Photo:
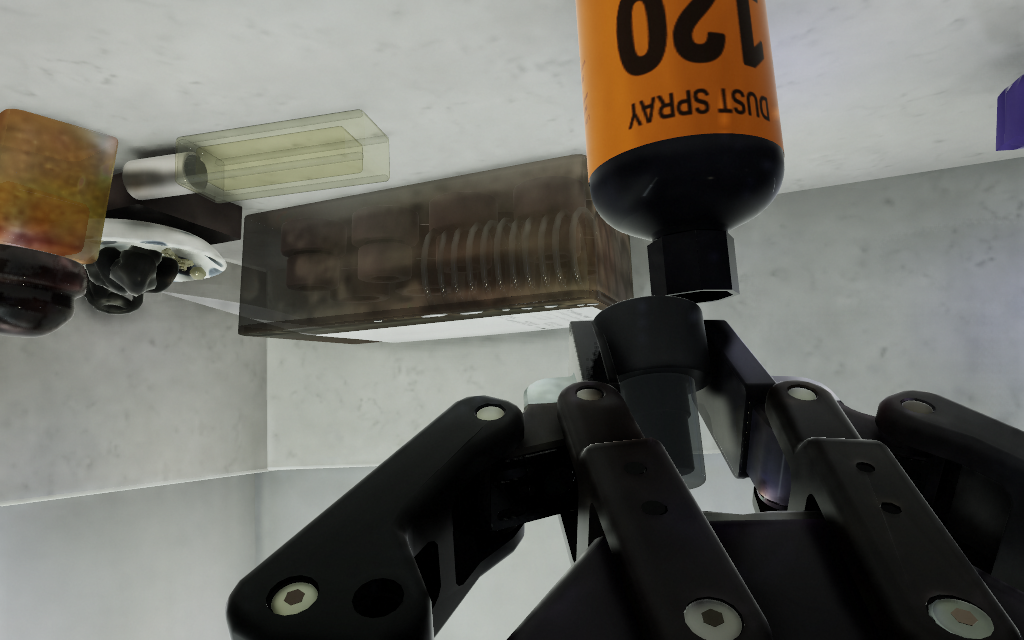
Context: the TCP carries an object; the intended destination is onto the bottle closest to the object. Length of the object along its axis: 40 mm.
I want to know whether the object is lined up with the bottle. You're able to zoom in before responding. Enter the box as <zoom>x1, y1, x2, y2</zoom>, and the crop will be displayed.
<zoom>410, 170, 770, 530</zoom>
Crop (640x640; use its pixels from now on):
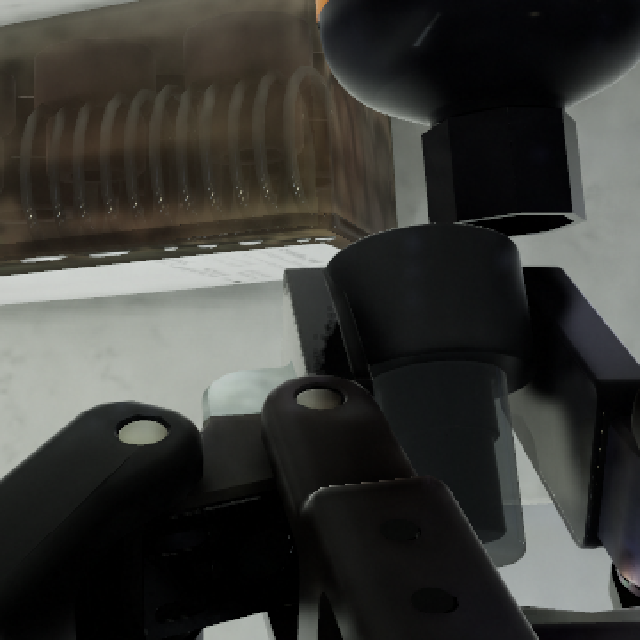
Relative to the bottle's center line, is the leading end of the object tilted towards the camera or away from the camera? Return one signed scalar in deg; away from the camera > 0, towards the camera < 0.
16
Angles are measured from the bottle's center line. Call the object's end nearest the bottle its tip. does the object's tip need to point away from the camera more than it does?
no
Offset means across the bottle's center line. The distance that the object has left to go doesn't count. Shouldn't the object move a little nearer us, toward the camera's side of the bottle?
No
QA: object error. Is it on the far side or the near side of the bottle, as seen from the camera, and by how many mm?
Near side, 4.5 mm
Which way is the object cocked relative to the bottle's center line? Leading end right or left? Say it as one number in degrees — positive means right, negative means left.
-3
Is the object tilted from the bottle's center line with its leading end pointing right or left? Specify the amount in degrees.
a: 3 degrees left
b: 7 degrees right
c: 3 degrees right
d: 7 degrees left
a
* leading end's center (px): (420, 263)
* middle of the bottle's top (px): (506, 227)
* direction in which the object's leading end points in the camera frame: [-0.03, -0.91, 0.41]
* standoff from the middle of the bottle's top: 4.5 mm
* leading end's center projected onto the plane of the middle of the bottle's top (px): (417, 230)
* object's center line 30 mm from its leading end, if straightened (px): (439, 488)
